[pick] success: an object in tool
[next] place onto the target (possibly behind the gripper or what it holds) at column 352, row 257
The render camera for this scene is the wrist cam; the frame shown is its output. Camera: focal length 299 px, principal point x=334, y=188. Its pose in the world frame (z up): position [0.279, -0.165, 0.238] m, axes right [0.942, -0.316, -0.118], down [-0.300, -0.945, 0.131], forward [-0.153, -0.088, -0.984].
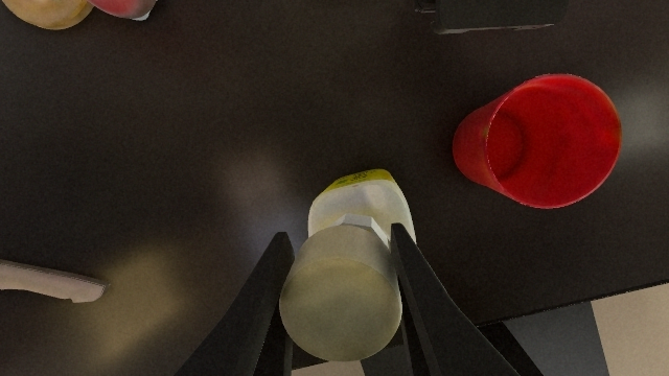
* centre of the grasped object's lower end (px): x=343, y=272
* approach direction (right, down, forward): [0.12, -0.13, 0.98]
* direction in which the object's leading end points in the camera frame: [0.08, -0.26, 0.96]
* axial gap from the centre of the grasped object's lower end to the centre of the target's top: 15.7 mm
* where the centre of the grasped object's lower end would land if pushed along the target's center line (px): x=347, y=255

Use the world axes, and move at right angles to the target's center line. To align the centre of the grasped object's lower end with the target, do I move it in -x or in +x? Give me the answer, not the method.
+x

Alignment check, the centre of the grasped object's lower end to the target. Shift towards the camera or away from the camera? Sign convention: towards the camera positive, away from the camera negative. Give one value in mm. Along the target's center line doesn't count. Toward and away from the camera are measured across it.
-0.3

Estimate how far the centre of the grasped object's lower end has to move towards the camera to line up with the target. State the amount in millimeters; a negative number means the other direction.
-0.3

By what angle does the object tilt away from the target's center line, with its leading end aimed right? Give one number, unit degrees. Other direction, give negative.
-3

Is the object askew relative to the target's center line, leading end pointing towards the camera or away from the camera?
towards

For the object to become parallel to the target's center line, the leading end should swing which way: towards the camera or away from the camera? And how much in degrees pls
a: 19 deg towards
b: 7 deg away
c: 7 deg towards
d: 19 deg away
b

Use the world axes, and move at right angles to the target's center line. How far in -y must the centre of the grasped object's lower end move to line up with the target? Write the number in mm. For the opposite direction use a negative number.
1.2

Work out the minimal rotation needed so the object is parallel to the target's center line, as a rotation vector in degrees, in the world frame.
[-8, 1, 0]

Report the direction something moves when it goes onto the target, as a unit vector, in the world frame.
[0.00, 0.00, -1.00]

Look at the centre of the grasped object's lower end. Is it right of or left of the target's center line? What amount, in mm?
left, 1.9 mm

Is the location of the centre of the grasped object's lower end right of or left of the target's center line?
left
